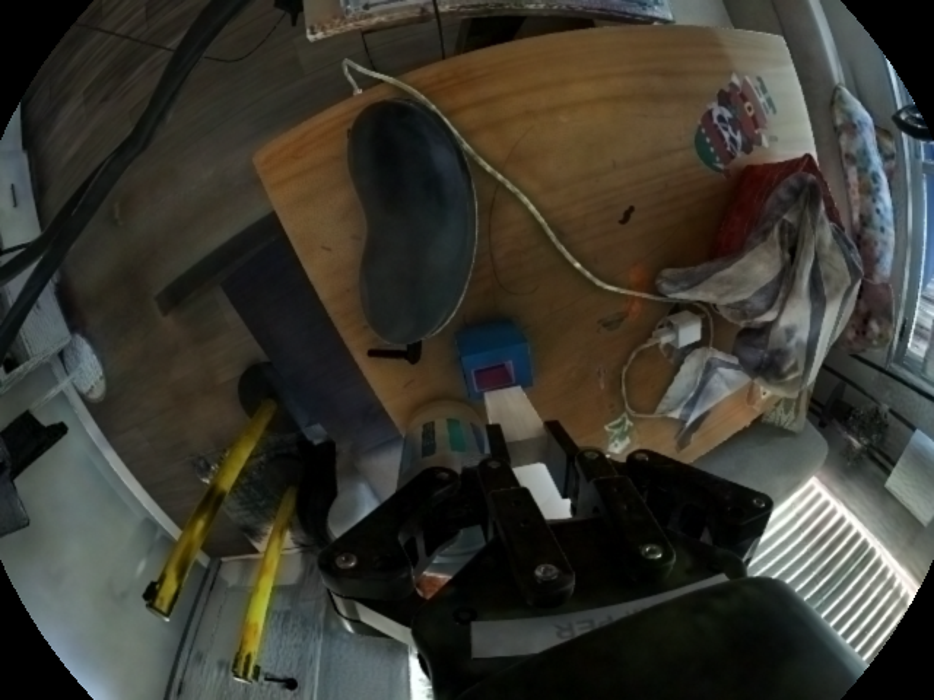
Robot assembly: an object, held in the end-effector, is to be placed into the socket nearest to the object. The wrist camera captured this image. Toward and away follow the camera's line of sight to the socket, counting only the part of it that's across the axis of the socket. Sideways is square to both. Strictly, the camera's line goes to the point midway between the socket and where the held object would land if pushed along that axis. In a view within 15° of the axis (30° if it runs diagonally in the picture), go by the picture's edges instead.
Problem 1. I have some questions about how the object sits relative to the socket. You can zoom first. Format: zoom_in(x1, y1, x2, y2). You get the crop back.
zoom_in(410, 340, 620, 550)
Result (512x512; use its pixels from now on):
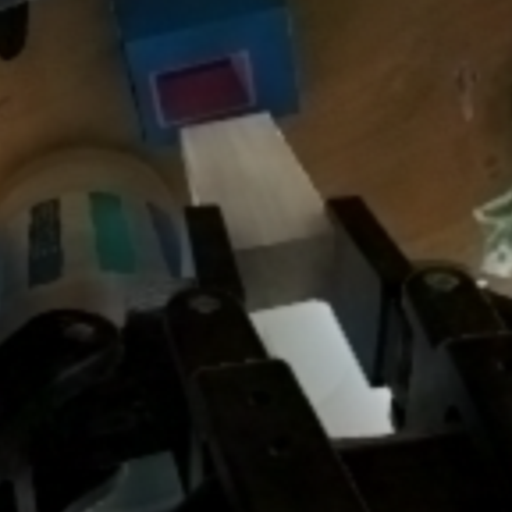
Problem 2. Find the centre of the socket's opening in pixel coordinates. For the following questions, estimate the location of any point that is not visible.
(203, 89)
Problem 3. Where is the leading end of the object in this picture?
(227, 144)
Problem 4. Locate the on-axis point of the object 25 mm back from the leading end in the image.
(241, 179)
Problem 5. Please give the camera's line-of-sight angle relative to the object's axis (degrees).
21
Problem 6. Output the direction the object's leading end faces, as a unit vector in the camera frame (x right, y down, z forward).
[-0.04, -0.20, 0.98]
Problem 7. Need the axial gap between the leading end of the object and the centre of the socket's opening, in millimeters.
19.0
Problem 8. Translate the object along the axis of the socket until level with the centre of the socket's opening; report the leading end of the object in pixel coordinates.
(213, 111)
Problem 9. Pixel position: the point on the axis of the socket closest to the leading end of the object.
(217, 122)
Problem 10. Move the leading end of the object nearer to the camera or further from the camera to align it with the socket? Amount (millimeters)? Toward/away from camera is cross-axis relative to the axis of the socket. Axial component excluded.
7.9 mm nearer
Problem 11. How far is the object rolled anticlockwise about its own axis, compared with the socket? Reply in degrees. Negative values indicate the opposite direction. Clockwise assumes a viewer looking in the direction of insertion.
-3
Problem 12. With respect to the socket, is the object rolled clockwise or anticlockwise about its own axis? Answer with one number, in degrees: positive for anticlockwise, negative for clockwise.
-3
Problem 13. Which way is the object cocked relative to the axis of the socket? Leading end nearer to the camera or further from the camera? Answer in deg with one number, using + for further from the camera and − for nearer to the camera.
12
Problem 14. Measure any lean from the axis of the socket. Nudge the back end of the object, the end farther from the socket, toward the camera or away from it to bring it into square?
Away from it
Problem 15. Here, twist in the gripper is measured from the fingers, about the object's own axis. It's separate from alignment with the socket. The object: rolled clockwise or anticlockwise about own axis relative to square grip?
anticlockwise
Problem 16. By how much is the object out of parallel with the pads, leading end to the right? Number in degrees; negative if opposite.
0
